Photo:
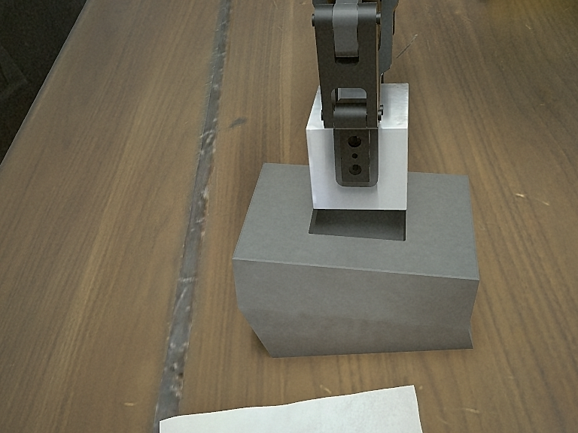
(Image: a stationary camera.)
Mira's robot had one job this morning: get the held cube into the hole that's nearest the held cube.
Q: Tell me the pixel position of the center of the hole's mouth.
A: (359, 205)

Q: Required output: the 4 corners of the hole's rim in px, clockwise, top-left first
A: (319, 175), (406, 180), (405, 241), (308, 233)

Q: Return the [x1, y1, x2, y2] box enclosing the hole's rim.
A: [308, 175, 406, 241]

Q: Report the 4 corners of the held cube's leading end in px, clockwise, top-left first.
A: (324, 159), (407, 159), (406, 210), (313, 209)

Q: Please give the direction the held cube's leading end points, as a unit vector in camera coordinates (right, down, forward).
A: [0.10, 0.81, 0.58]

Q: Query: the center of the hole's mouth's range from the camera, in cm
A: 36.2 cm

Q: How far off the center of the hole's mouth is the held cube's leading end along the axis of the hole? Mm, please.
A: 8.2 mm

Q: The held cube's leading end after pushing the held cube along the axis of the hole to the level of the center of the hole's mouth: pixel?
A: (361, 194)

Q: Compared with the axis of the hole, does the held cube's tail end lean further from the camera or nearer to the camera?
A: Further

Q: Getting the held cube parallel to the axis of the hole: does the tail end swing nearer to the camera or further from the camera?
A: Nearer

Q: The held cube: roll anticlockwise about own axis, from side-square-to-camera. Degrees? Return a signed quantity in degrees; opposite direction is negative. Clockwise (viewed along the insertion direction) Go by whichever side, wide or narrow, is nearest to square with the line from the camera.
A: -5

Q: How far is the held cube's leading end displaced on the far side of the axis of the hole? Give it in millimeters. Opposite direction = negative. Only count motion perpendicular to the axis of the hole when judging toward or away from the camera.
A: 11.0

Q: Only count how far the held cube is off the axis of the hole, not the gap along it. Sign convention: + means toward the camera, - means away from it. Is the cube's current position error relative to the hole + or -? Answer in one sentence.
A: The error is -.
